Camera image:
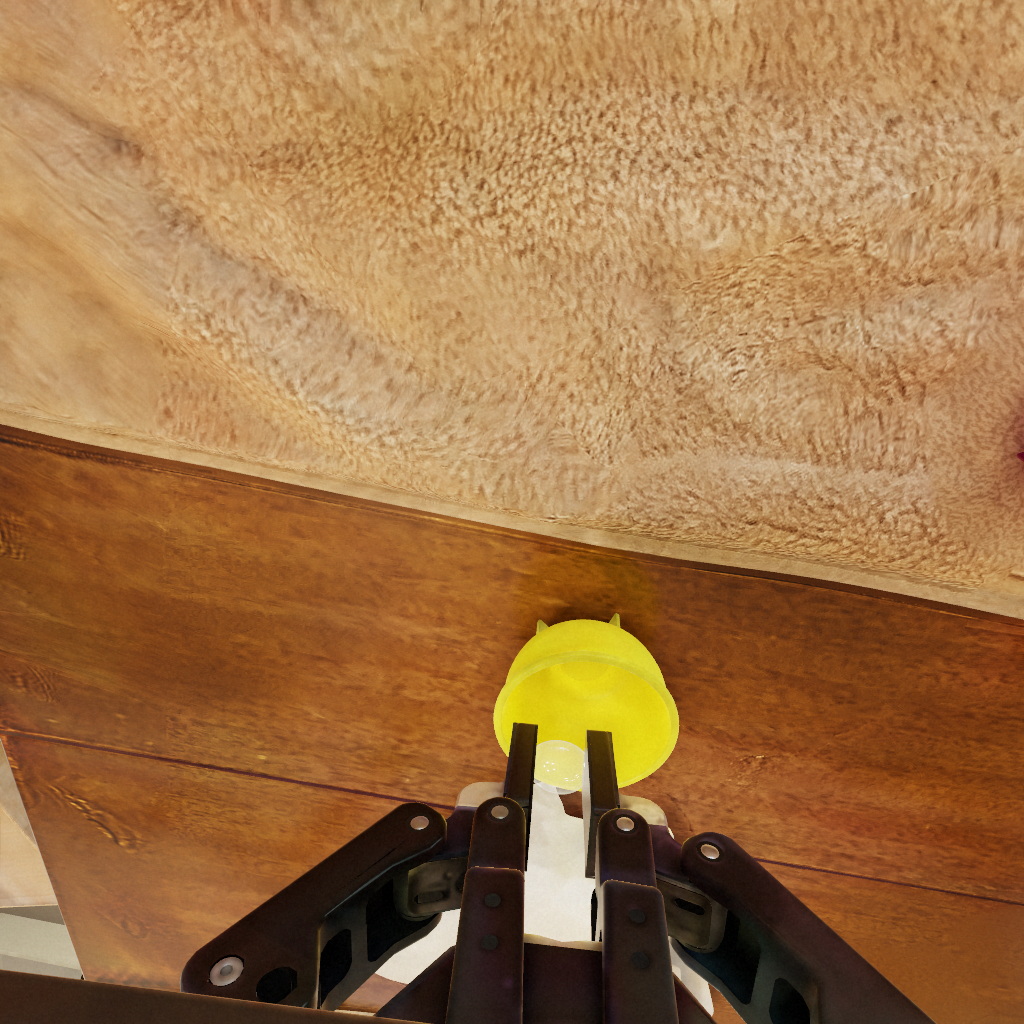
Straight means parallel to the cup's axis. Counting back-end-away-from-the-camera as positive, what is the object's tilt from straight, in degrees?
-3 degrees

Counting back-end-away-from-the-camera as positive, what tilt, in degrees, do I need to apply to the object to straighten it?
3 degrees

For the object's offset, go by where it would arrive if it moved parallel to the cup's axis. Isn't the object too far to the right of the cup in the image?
No

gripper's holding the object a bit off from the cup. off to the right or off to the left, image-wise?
to the left

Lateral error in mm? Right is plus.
-8.0 mm
